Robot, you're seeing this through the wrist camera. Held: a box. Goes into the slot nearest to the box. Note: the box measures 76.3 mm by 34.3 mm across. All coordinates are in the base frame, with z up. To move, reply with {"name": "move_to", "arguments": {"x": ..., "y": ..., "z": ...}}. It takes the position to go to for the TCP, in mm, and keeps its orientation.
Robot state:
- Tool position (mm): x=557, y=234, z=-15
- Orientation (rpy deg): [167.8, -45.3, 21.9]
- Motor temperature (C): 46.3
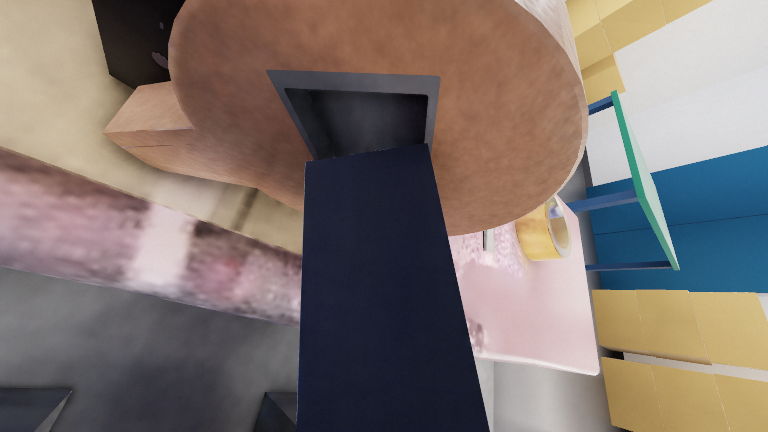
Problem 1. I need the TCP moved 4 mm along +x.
{"name": "move_to", "arguments": {"x": 561, "y": 234, "z": -15}}
